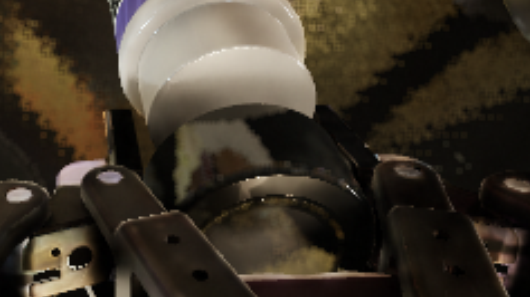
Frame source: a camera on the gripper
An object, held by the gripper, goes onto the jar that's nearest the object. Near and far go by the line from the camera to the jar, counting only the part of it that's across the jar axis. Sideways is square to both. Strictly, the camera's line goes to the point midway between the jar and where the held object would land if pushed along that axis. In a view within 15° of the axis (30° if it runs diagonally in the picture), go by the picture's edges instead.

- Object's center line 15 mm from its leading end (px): (256, 232)
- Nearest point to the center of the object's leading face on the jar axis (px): (242, 146)
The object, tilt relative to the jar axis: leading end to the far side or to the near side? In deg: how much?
Far side, 6°
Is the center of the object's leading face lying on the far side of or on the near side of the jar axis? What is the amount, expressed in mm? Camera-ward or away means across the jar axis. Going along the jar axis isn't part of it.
Far side, 12 mm
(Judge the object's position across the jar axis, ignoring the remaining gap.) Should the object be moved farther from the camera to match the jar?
No
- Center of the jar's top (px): (231, 116)
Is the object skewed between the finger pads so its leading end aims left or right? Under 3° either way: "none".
none
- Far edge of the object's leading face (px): (263, 248)
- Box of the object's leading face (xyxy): [142, 102, 339, 253]
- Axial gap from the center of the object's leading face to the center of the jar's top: 10 mm
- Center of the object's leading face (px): (240, 184)
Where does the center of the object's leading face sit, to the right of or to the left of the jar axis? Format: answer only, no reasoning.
Left
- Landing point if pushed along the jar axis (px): (229, 153)
